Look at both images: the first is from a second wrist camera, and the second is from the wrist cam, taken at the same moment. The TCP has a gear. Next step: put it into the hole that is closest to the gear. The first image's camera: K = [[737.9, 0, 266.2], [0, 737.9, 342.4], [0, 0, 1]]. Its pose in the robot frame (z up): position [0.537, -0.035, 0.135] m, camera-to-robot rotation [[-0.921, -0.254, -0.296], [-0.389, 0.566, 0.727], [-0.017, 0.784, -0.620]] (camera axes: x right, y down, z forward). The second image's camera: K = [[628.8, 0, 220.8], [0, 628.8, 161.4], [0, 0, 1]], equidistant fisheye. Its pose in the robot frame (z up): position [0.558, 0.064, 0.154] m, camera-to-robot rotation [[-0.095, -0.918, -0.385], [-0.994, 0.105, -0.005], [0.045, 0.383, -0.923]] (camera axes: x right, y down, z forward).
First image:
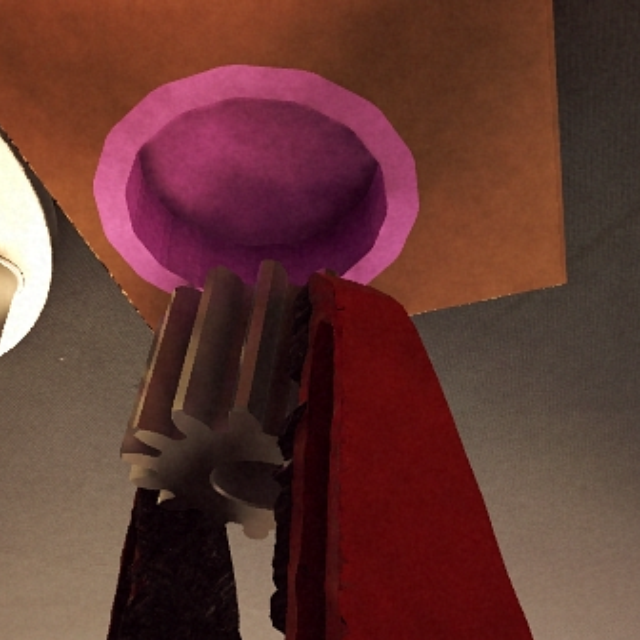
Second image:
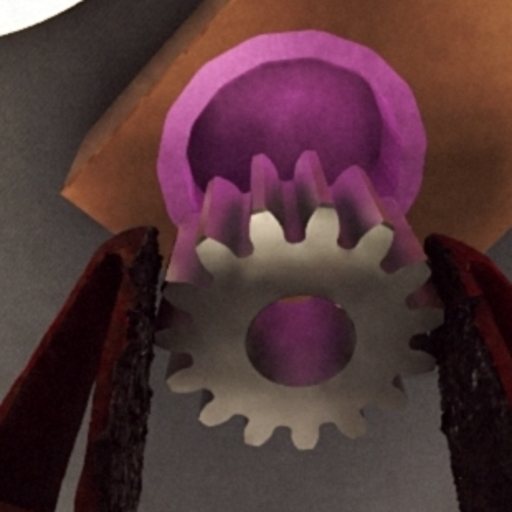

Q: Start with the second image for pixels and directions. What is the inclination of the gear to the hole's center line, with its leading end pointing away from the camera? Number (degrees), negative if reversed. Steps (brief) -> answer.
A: Leading end at (292, 264)
20 mm back along its center line: (298, 323)
If it were straight, that would be at (310, 333)
The difference has a component of 12.6 px towards the camera
At about 5.14 px/mm, that's 12.6 / 5.14 = 2.5 mm
Its back end leans asin(2.5 / 20) = 7° that way, so its leading end points away from the camera
Final answer: +7
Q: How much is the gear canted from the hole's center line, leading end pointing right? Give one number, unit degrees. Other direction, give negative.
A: +3
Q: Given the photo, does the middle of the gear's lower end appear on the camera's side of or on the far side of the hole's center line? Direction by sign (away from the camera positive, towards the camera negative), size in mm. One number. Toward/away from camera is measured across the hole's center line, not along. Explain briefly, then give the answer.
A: The second image: leading end at (292, 264), hole at (295, 166)
The first image: leading end at (286, 346), hole at (256, 211)
Let g be the gap along the axis, d the offset away from the second image's camera, and s the offset to the right in the second image
s ≈ -6.5 mm
In the second image it looks 15.9 mm out along the axis: 0.42 g + 0.91 d + 0.05 s = 15.9
In the first image it looks 21.6 mm out along the axis: 0.66 g + 0.09 d - 0.74 s = 21.6
Solving: g = 24.6 mm, d = 6.5 mm
Final answer: +6.5
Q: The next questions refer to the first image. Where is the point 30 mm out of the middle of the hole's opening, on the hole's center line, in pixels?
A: (251, 344)
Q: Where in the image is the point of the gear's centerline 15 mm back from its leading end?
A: (273, 425)
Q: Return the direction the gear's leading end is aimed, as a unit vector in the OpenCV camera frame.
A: [0.15, -0.80, 0.58]
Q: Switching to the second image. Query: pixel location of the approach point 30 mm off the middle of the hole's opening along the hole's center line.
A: (323, 238)
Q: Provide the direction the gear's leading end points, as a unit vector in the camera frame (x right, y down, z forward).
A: [0.05, -0.29, 0.96]
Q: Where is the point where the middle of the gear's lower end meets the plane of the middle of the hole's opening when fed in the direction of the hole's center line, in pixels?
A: (275, 203)
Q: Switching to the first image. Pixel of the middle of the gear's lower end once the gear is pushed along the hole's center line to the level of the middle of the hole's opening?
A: (286, 242)
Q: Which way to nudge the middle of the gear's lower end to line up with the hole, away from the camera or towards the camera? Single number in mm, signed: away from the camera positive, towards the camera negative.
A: -7.4
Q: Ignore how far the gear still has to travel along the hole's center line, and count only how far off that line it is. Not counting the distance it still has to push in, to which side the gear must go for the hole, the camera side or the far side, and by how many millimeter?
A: To the camera side, 7.4 mm.
